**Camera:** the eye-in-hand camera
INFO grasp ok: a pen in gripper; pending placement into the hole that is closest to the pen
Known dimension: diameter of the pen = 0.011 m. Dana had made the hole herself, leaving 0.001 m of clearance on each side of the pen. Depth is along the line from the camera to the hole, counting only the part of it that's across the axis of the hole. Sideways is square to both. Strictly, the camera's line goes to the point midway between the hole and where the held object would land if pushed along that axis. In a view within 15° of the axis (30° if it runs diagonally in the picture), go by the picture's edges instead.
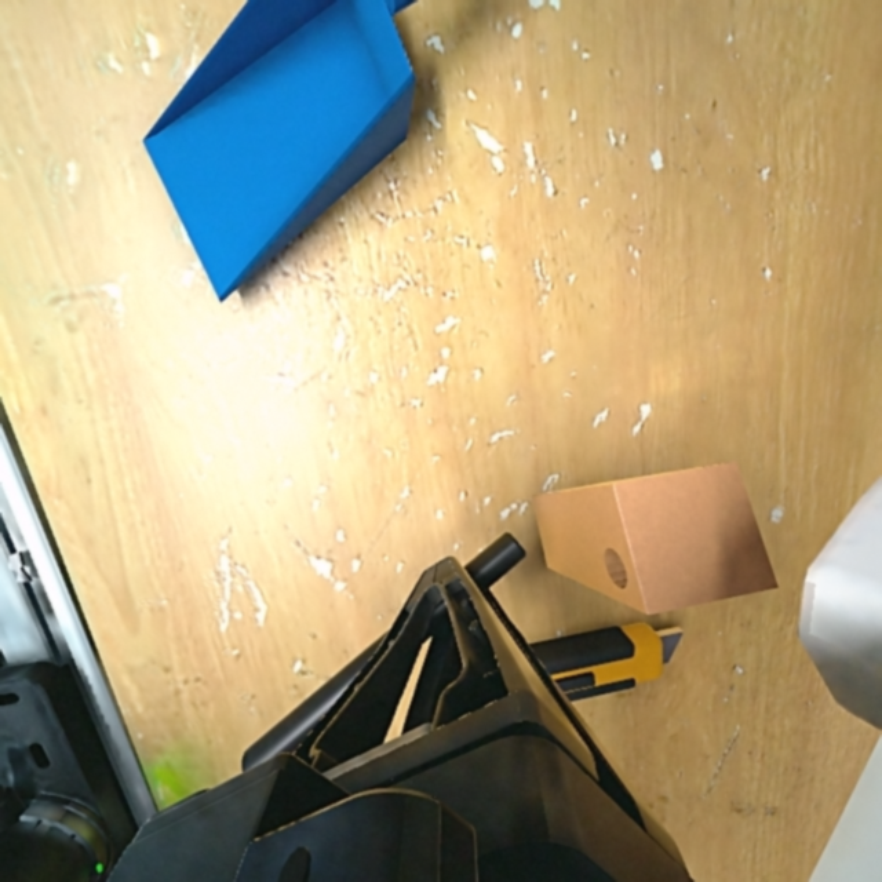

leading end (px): (517, 541)
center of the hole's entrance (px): (615, 567)
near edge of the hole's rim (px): (624, 567)
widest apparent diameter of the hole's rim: 44 px
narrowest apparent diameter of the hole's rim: 17 px
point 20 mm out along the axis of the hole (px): (556, 579)
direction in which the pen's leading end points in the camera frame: [0.77, -0.64, 0.03]
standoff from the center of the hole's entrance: 28 mm
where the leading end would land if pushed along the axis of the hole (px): (594, 527)
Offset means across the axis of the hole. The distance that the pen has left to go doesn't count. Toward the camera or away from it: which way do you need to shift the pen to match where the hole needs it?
Toward
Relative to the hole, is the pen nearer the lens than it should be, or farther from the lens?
Farther
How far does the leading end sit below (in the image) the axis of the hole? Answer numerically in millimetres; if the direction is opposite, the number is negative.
-14
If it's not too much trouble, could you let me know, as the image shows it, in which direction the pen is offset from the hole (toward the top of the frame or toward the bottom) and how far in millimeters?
Toward the top of the frame, 14 mm
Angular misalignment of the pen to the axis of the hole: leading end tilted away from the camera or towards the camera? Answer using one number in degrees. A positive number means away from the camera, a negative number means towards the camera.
-14
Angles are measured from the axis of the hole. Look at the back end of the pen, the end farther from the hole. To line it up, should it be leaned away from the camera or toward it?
Toward it
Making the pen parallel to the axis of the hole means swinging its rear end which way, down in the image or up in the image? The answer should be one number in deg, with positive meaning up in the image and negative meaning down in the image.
27
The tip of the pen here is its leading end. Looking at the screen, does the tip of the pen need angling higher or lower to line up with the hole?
Lower
